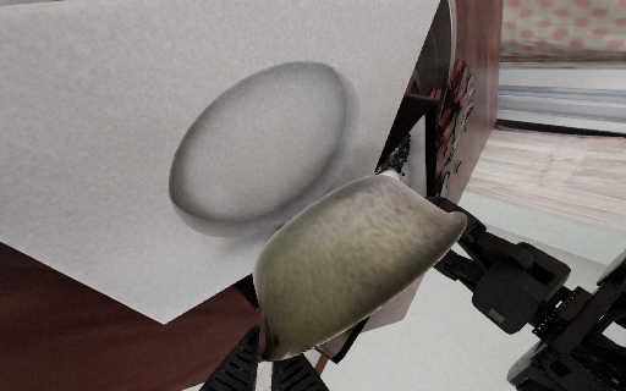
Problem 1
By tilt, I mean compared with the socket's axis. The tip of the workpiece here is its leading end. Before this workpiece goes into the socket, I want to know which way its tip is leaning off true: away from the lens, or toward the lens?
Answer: Toward the lens
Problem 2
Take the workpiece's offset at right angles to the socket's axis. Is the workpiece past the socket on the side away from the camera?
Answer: Yes
